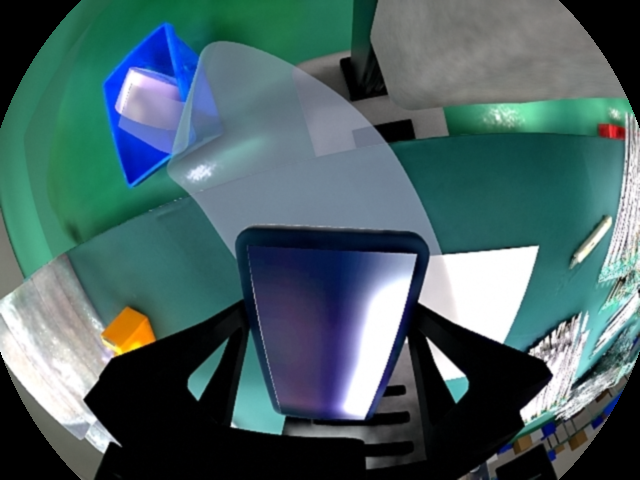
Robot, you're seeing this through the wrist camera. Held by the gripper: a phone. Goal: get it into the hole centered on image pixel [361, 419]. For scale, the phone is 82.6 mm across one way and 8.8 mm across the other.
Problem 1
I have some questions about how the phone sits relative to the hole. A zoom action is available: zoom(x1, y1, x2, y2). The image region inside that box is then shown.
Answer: zoom(170, 180, 440, 450)
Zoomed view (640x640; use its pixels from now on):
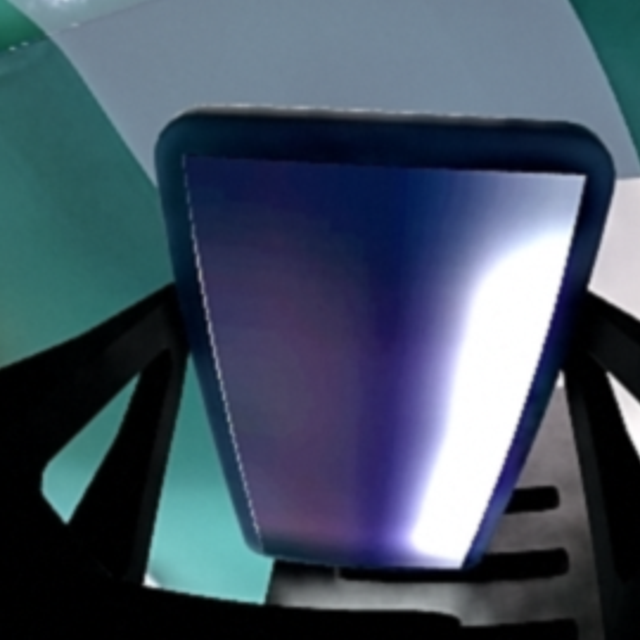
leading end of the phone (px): (362, 560)
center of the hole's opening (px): (452, 568)
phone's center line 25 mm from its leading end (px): (363, 533)
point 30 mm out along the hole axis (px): (458, 535)
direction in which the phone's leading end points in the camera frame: [-0.01, 0.91, 0.40]
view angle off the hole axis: 23°
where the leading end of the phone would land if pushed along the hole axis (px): (362, 564)
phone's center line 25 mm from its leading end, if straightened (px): (357, 531)
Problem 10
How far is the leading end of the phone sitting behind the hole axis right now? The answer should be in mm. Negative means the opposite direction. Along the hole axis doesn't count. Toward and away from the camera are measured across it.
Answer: +2.8
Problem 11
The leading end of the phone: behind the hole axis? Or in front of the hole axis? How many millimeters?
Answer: 2.8 mm behind
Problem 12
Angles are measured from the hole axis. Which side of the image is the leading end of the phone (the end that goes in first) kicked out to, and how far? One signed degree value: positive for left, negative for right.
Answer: 5°
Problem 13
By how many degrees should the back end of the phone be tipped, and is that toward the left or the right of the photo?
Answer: 5°, toward the left.
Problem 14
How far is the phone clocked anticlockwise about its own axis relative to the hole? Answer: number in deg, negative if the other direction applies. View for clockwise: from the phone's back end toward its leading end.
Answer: +1
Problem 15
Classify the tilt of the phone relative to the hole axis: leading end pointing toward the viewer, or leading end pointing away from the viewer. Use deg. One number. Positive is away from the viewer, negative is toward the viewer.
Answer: +1
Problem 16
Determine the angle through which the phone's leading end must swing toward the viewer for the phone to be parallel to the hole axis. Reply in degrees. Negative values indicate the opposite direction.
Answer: +1
